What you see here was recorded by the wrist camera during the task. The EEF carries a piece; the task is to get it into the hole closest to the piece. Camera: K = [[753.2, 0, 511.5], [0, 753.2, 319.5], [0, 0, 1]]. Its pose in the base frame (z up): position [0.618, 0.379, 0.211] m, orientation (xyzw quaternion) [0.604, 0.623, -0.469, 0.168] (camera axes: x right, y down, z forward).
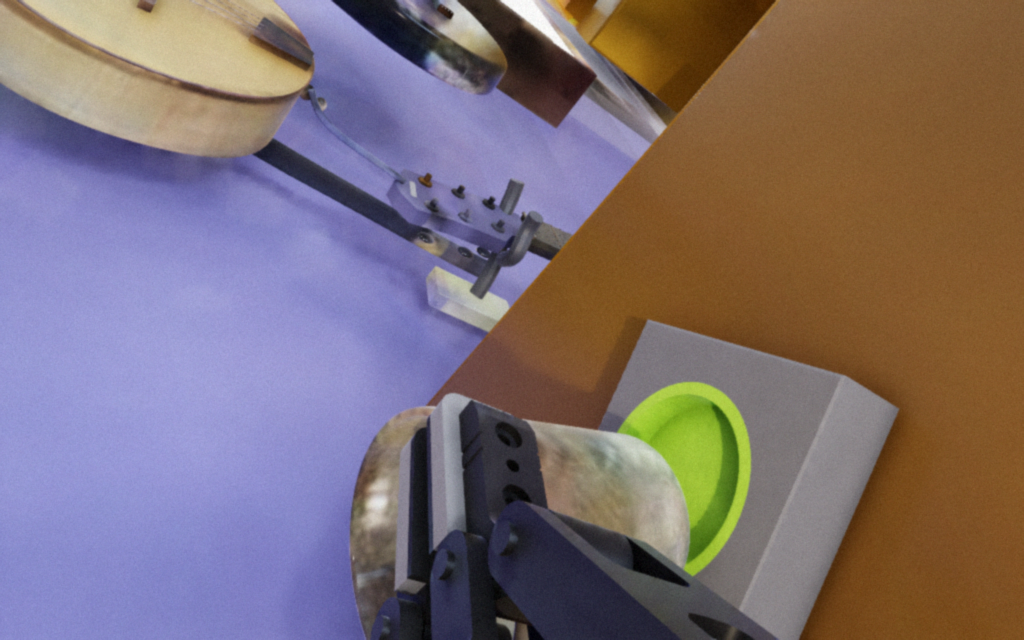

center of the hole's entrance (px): [666, 480]
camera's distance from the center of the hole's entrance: 25.6 cm

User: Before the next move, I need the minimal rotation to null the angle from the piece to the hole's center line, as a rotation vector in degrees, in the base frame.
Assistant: [4, -23, 0]

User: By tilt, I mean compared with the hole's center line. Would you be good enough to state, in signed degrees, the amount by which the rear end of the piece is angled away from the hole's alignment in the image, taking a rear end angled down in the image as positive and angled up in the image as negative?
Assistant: +21°

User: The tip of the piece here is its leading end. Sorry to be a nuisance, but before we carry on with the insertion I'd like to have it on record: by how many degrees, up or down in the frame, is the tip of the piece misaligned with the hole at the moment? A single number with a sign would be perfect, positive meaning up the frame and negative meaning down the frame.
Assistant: +21°

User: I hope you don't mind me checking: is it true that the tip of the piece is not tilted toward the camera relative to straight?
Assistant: Yes

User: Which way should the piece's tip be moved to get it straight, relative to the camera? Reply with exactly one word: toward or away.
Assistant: toward
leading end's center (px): [626, 519]

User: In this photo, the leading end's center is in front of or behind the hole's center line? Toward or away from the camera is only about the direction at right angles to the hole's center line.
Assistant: in front

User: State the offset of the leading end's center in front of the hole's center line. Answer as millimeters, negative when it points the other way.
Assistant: 4

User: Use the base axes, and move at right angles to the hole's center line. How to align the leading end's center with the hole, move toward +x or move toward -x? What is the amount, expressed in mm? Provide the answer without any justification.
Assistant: -x, 16 mm

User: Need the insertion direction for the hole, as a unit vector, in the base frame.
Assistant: [0.00, 0.00, -1.00]
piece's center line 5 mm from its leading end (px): [615, 521]
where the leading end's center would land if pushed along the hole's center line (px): [659, 531]
